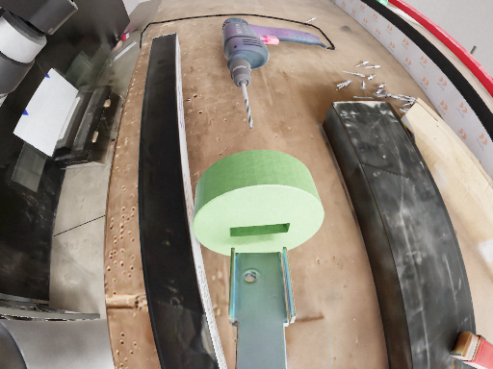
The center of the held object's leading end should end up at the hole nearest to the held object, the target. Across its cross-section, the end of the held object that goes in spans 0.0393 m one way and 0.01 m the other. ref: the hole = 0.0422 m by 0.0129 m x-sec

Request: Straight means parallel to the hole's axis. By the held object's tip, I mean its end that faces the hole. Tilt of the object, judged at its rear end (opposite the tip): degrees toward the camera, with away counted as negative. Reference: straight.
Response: 14°

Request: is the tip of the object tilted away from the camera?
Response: yes

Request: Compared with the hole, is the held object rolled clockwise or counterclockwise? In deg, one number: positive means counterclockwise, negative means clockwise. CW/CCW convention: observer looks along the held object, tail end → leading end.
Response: 1

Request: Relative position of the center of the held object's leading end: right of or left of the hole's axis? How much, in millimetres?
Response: 2.6 mm left

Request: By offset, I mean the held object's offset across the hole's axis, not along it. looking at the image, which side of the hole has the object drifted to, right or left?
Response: left

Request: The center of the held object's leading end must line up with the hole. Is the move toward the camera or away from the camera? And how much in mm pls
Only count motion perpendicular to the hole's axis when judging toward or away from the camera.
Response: 11.6 mm toward

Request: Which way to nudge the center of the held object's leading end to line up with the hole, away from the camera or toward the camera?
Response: Toward

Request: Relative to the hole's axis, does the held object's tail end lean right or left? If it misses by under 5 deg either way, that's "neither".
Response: neither

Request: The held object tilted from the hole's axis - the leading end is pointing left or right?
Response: Right

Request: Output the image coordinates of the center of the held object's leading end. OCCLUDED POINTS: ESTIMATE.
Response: (258, 250)

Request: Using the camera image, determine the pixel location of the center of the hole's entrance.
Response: (259, 230)

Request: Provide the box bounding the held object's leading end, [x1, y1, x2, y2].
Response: [230, 245, 285, 255]

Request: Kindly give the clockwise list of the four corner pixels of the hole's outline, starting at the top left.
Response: (228, 227), (290, 222), (287, 232), (230, 236)

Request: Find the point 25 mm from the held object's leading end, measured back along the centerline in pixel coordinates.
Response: (259, 279)

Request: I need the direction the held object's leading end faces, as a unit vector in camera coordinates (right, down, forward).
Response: [0.01, -0.55, 0.83]

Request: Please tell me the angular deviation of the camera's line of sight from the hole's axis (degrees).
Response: 59

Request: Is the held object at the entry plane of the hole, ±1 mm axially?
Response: No

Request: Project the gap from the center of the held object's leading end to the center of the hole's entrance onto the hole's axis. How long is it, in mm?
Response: 10.1 mm

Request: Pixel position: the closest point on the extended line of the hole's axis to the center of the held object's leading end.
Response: (261, 242)

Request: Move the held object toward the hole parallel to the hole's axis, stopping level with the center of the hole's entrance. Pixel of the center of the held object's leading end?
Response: (257, 238)
